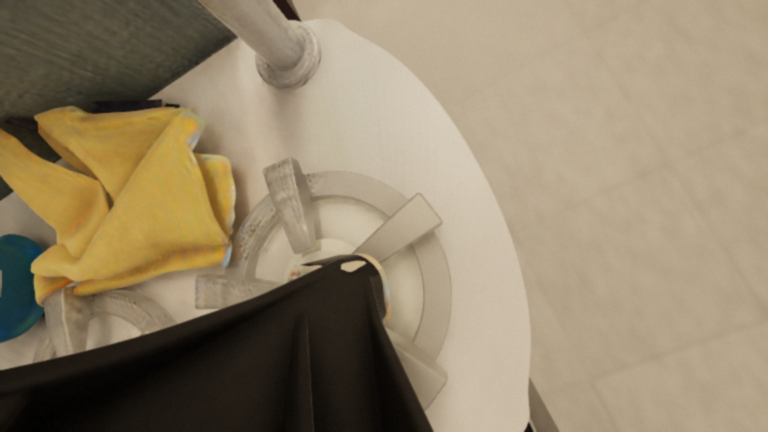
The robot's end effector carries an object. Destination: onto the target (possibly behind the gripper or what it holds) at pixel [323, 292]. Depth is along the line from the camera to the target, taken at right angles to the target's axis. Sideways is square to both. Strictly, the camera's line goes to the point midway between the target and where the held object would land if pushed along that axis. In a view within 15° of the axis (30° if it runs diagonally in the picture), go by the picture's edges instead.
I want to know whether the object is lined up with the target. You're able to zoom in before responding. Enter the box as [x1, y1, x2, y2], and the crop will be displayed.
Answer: [190, 120, 500, 430]
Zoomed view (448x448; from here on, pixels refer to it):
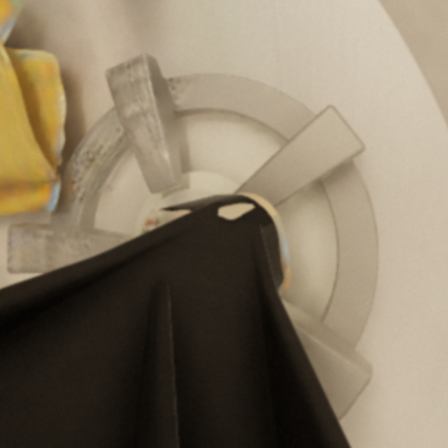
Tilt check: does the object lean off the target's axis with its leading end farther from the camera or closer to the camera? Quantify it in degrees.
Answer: 28 degrees closer
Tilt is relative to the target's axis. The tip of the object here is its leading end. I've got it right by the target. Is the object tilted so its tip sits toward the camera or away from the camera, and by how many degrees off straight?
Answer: Tip toward the camera, 28°
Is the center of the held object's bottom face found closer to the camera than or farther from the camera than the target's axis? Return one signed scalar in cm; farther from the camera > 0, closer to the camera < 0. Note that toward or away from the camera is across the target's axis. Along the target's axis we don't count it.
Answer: -2.92
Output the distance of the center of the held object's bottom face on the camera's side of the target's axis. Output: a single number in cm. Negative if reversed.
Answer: +2.92
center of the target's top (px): [193, 248]
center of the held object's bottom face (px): [250, 243]
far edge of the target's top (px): [144, 273]
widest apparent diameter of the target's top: 122 px
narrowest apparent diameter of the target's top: 109 px
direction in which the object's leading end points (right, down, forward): [0.60, -0.16, 0.78]
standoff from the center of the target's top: 2.52 cm
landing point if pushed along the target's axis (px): [272, 230]
